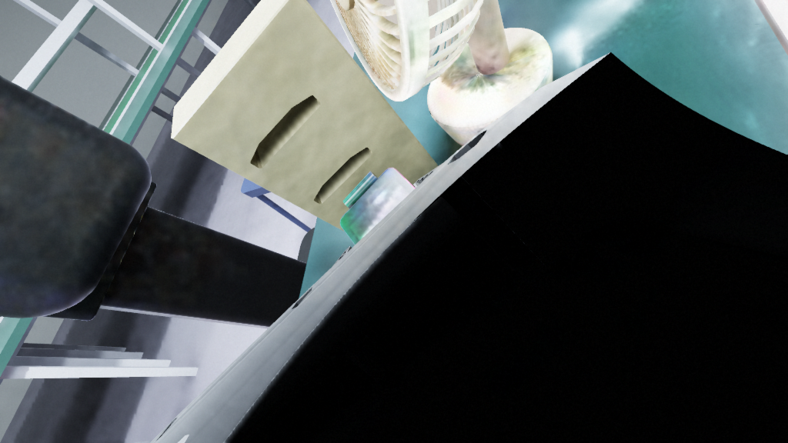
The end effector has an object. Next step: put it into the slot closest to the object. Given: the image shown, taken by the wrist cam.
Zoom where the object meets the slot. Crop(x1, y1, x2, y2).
crop(270, 110, 410, 250)
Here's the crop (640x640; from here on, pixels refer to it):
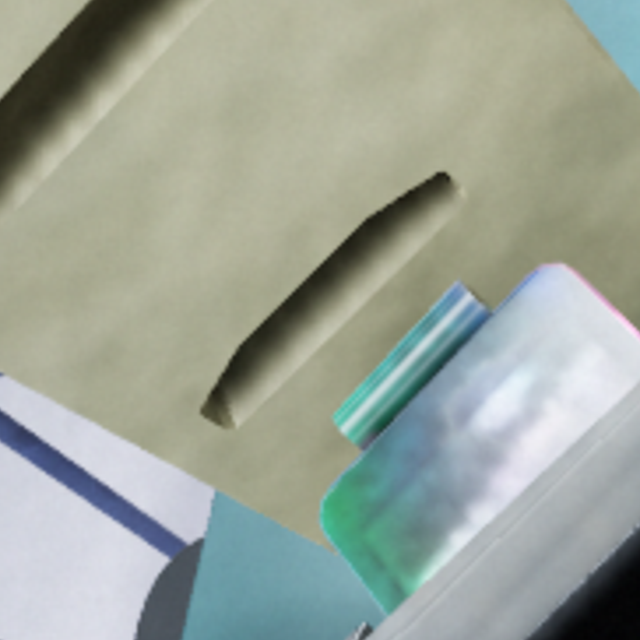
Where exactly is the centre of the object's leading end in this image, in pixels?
[401, 350]
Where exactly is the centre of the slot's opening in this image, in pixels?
[326, 300]
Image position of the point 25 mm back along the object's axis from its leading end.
[502, 465]
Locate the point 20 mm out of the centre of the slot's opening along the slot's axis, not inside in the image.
[372, 379]
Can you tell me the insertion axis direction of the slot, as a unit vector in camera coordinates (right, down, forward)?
[-0.43, -0.64, 0.63]
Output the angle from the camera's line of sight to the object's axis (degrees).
52°
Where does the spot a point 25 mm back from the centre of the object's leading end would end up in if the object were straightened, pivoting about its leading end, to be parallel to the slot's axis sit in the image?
[470, 460]
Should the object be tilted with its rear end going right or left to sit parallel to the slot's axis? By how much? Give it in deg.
left, 8°
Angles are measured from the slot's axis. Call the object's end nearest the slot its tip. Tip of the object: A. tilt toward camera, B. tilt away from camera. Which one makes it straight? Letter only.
B
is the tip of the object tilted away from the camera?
no
